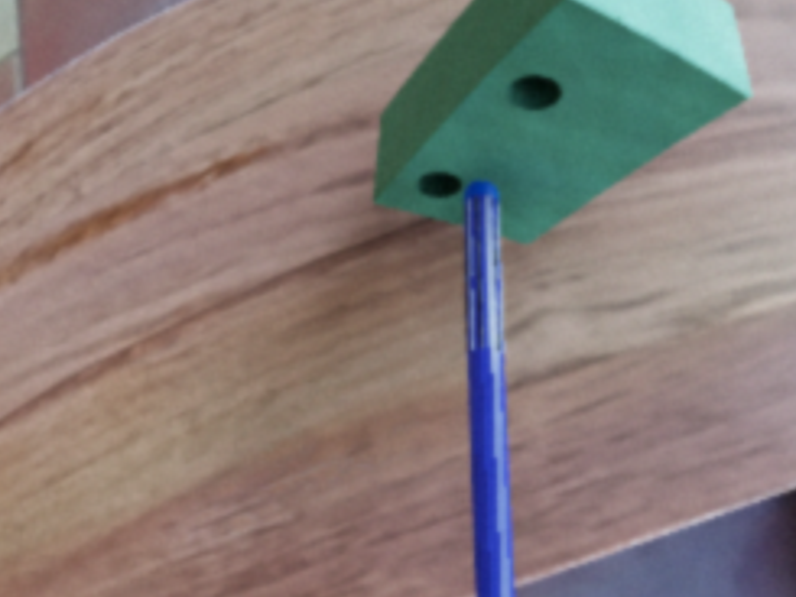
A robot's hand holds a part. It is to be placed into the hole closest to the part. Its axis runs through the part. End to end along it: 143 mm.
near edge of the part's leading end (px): (481, 177)
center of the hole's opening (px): (439, 185)
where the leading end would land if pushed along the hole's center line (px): (480, 177)
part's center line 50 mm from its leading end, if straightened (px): (480, 428)
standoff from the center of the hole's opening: 2.6 mm

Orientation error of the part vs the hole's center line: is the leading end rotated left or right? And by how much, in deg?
left, 1 deg
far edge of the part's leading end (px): (480, 197)

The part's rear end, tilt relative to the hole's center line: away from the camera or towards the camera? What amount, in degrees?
towards, 2 deg

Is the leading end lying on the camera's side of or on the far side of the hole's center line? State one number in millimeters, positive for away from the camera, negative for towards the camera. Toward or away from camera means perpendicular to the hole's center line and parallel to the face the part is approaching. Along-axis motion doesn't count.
-3.1

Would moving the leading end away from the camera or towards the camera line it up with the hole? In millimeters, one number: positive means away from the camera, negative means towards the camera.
+3.1
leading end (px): (480, 187)
